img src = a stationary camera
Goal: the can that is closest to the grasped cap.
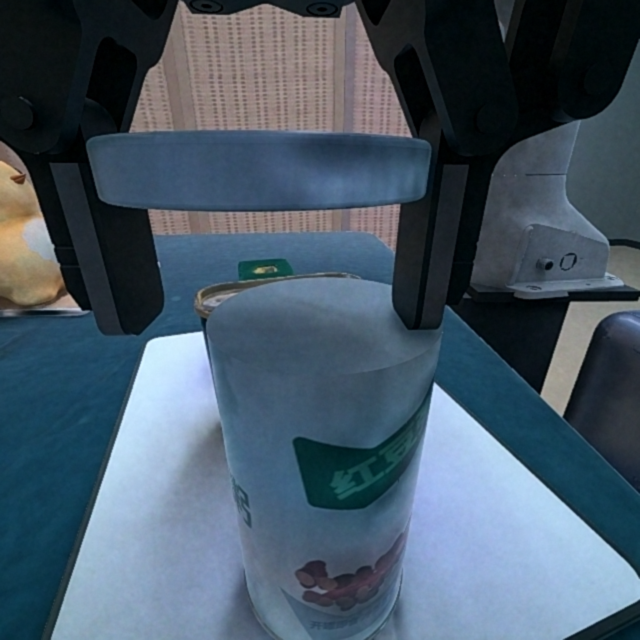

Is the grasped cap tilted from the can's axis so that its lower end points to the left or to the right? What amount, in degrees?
1° left
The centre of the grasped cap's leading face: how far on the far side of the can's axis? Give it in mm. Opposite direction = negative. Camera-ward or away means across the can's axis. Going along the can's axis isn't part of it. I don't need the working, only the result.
-7
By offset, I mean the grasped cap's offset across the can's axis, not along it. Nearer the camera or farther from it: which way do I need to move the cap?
Farther from it.
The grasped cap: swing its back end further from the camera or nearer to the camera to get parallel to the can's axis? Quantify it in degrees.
0°
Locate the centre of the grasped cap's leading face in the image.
(271, 193)
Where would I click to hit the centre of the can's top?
(324, 311)
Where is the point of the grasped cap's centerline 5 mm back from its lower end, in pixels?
(270, 169)
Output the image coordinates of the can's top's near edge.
(335, 375)
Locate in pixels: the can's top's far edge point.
(317, 277)
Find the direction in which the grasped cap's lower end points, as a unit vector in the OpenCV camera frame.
[0.00, 0.91, 0.42]
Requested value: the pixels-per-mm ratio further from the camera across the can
1.4
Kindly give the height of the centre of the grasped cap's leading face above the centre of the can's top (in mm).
32
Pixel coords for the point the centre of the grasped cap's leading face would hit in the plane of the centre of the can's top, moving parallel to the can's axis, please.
(280, 323)
